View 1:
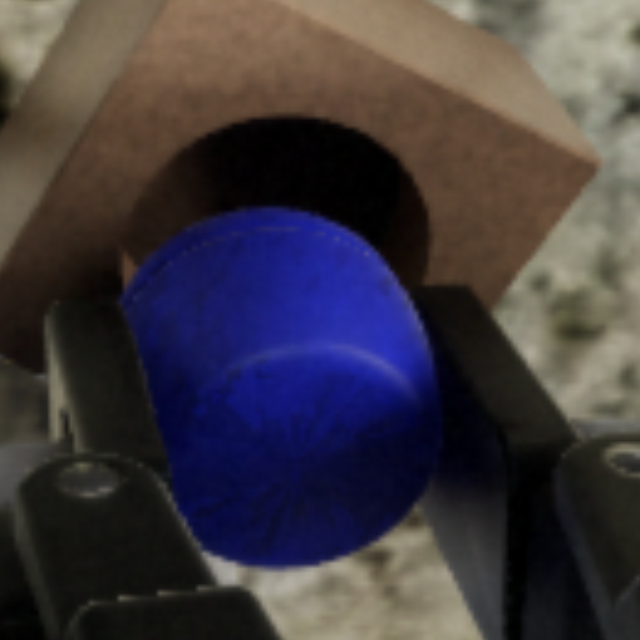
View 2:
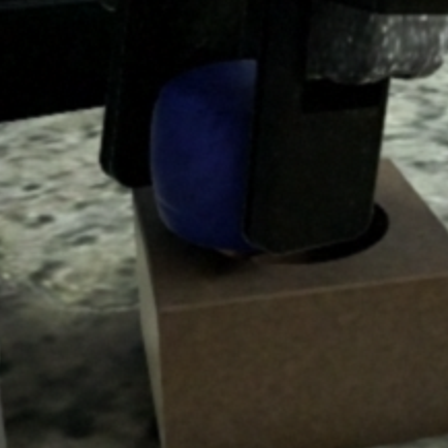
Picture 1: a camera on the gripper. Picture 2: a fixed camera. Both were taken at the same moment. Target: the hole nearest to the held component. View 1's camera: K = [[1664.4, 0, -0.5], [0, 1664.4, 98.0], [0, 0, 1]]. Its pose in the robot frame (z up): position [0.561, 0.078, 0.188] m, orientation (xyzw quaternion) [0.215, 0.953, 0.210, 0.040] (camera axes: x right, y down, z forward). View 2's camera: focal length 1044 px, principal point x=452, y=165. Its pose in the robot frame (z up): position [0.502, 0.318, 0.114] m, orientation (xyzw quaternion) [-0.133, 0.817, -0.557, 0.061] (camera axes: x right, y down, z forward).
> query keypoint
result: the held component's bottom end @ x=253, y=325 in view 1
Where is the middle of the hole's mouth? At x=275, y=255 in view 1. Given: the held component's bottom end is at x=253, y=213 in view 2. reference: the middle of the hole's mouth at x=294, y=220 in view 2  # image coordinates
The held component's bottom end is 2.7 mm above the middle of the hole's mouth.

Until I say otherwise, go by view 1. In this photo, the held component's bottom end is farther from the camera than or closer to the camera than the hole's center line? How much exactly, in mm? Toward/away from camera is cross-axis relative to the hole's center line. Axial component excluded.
6 mm farther
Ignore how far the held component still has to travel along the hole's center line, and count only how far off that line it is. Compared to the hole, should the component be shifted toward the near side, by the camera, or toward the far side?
Toward the near side, 6 mm.
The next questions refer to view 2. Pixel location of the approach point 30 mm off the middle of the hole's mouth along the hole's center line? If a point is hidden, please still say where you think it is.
x=293, y=50
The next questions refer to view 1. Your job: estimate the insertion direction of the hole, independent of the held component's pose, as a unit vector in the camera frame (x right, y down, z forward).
[-0.01, -0.42, 0.91]
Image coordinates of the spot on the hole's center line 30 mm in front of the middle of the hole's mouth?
x=332, y=427
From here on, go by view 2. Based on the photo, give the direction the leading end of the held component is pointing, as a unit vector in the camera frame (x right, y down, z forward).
[-0.04, 0.92, 0.39]
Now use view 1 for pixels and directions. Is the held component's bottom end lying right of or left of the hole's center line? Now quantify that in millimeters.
4 mm left
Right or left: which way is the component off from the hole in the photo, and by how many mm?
Left, 4 mm
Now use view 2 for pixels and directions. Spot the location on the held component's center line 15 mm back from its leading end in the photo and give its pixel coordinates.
x=250, y=128
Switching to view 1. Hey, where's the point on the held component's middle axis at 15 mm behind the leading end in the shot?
x=278, y=411
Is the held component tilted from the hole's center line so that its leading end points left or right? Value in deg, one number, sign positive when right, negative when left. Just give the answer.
0
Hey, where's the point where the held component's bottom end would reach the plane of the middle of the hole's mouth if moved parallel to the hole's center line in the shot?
x=249, y=311
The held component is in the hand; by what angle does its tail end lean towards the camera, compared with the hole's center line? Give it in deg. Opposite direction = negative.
-1
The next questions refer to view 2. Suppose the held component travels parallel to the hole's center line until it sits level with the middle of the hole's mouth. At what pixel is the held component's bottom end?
x=254, y=228
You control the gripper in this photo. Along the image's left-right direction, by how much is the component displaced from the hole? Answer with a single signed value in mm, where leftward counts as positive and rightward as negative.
+7 mm
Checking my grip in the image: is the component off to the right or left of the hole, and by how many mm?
Left, 7 mm
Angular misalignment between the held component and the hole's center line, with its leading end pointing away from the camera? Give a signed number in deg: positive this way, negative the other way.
+1
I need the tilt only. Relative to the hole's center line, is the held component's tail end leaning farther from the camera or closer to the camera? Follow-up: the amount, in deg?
1° closer
